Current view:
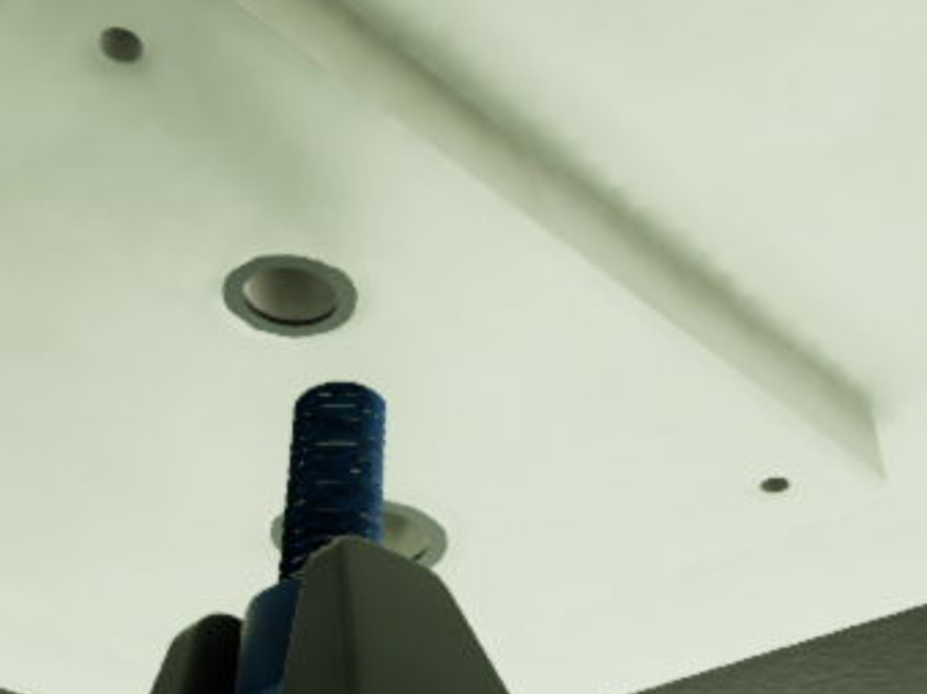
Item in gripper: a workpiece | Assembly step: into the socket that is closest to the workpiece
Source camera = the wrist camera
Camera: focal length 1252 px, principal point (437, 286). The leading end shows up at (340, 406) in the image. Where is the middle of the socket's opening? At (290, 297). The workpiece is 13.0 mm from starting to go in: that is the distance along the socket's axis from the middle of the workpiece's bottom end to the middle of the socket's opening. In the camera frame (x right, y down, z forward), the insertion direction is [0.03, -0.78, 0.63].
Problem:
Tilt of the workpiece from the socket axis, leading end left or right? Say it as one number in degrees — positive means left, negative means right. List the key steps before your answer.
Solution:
Leading end at (340, 406)
10 mm back along its center line: (334, 503)
If it were straight, that would be at (330, 506)
The difference has a component of 2.9 px right
At about 12.01 px/mm, that's 2.9 / 12.01 = 0.2 mm
Its tail end leans asin(0.2 / 10) = 1° that way, so its leading end points left
So: 1
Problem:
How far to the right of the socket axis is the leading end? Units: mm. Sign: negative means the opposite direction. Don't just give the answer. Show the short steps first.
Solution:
Leading end at (340, 406), socket at (290, 297)
Gap along the axis ≈ 13.0 mm
Pushed straight in, it lands at (351, 292)
Its miss has a component of 59.6 px right
Scale that way ≈ 10.51 px/mm
Offset = 59.6 / 10.51 = 5.7 mm
So: 5.7
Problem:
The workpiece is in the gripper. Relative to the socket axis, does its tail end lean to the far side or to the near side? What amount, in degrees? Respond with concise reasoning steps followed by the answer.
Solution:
Leading end at (340, 406)
10 mm back along its center line: (334, 503)
If it were straight, that would be at (330, 506)
The difference has a component of 3.0 px to the near side
At about 5.86 px/mm, that's 3.0 / 5.86 = 0.5 mm
Its tail end leans asin(0.5 / 10) = 3° that way, so its leading end points to the far side
So: 3° to the near side
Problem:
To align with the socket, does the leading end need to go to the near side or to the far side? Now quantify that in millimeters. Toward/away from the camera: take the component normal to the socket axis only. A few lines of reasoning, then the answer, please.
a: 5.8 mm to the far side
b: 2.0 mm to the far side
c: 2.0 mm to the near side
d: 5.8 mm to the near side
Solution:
Leading end at (340, 406), socket at (290, 297)
Gap along the axis ≈ 13.0 mm
Pushed straight in, it lands at (351, 292)
Its miss has a component of 12.6 px to the near side
Scale that way ≈ 6.46 px/mm
Offset = 12.6 / 6.46 = 2.0 mm
So: b
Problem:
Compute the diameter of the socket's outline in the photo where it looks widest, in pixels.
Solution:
95
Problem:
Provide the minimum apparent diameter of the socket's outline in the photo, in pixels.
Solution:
58
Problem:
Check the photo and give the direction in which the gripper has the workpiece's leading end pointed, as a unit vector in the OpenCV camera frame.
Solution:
[0.00, -0.75, 0.66]
